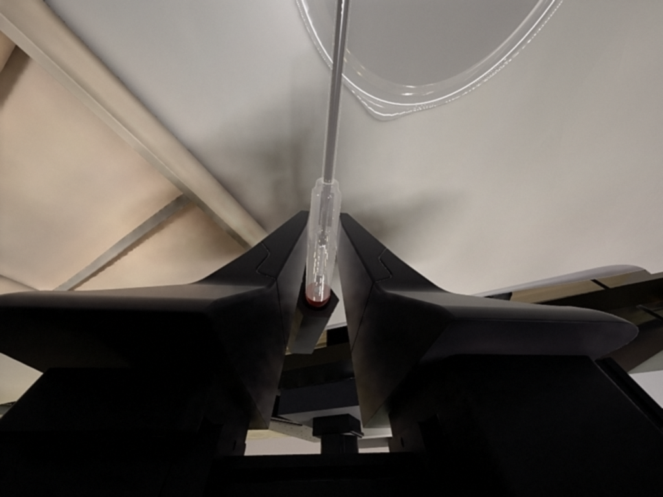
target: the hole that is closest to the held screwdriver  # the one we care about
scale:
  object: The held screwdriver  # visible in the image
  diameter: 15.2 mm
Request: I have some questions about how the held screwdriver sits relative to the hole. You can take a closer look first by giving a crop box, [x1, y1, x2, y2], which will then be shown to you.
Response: [260, 230, 370, 340]
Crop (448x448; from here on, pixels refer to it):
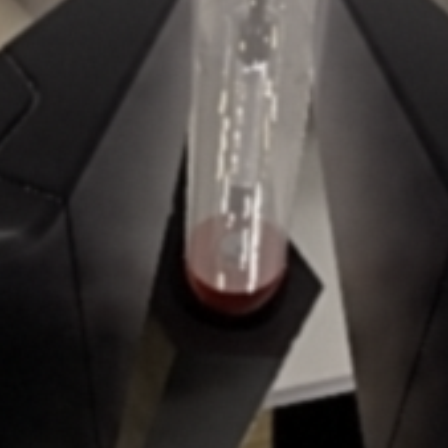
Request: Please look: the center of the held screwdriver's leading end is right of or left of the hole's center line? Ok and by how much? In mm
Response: right, 1.2 mm
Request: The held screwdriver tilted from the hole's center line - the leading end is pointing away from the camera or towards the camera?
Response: away
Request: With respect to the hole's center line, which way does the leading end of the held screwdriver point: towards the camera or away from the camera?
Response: away
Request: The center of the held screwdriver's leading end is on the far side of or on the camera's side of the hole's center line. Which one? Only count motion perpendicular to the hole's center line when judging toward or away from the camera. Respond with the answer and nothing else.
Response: camera's side
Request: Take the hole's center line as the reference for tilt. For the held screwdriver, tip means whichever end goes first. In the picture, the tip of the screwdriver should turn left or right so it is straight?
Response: left
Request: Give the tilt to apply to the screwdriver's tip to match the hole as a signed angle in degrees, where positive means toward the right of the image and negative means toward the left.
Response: -10°
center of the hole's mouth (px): (228, 275)
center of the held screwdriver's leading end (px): (233, 284)
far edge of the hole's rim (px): (246, 231)
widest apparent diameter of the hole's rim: 124 px
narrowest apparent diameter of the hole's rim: 101 px
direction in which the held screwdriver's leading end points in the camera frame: [-0.10, 0.76, 0.65]
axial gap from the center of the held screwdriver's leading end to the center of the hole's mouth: 2.7 mm
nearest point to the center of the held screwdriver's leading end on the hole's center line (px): (232, 266)
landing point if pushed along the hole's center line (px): (229, 294)
